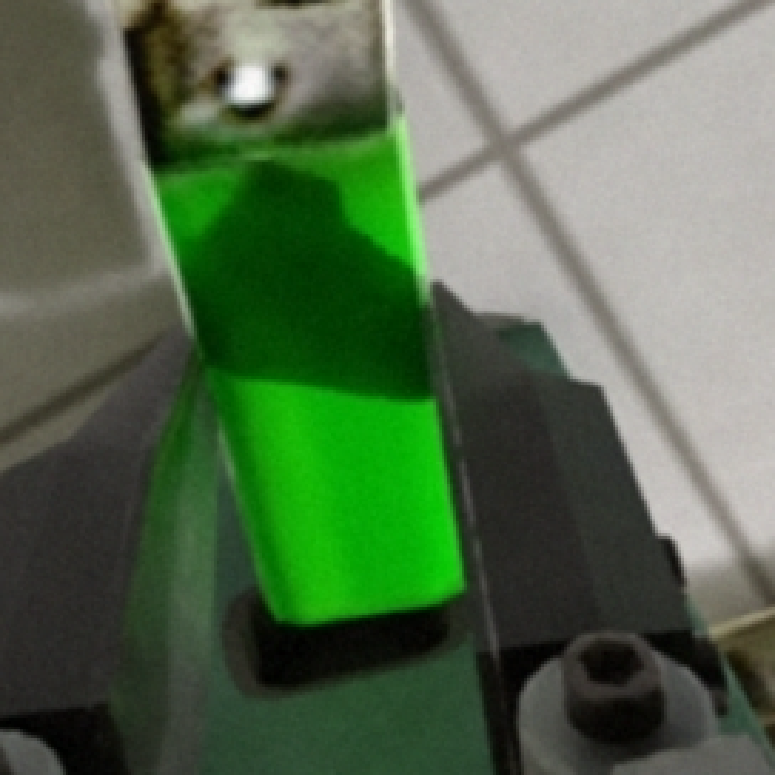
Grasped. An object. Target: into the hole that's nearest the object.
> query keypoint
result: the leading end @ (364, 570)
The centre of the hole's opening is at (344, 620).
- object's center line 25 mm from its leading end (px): (333, 410)
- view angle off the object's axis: 40°
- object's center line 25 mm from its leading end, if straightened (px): (336, 410)
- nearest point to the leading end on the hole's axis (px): (331, 553)
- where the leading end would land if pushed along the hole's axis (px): (376, 637)
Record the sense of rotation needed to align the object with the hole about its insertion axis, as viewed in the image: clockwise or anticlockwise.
anticlockwise
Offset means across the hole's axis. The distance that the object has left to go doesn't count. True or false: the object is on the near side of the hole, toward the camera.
True
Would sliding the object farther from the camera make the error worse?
No
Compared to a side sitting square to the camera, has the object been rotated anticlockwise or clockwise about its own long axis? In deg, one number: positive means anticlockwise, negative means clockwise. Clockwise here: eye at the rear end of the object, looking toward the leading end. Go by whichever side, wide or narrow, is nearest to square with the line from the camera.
-3
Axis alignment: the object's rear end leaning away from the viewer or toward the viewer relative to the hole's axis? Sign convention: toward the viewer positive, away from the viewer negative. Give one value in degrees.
0
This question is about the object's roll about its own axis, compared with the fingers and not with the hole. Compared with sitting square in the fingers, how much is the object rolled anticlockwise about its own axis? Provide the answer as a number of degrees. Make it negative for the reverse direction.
3
